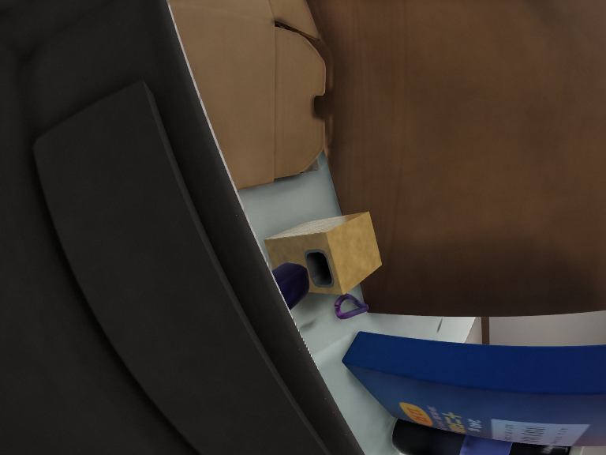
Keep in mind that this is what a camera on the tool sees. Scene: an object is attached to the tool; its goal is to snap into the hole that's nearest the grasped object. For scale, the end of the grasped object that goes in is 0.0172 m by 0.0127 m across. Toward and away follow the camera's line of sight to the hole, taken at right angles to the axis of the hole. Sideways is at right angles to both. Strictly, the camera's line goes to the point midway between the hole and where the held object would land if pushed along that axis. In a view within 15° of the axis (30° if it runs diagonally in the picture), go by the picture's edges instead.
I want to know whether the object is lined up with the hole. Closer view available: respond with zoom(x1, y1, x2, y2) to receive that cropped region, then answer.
zoom(240, 180, 380, 320)
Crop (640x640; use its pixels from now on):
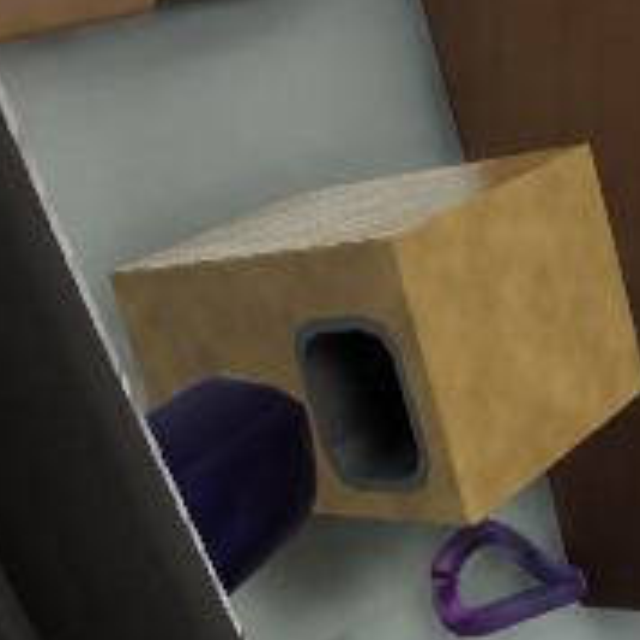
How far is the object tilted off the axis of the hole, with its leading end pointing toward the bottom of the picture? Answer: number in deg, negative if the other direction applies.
-8
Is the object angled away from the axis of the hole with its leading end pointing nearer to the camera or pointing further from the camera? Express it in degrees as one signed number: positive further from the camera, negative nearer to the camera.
4
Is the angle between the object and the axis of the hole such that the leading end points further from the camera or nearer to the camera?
Further
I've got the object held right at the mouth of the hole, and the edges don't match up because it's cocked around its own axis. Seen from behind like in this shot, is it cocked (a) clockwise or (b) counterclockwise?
a
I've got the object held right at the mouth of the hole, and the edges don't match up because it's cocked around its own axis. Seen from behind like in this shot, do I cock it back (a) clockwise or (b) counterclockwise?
b
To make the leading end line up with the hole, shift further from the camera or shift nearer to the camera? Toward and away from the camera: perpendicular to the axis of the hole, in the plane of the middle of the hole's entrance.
Further
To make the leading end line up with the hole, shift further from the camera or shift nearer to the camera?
Further
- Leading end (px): (276,432)
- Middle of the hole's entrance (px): (360,406)
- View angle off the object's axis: 49°
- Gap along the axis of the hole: 21.7 mm
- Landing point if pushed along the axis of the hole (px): (409,354)
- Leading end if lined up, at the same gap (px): (230,483)
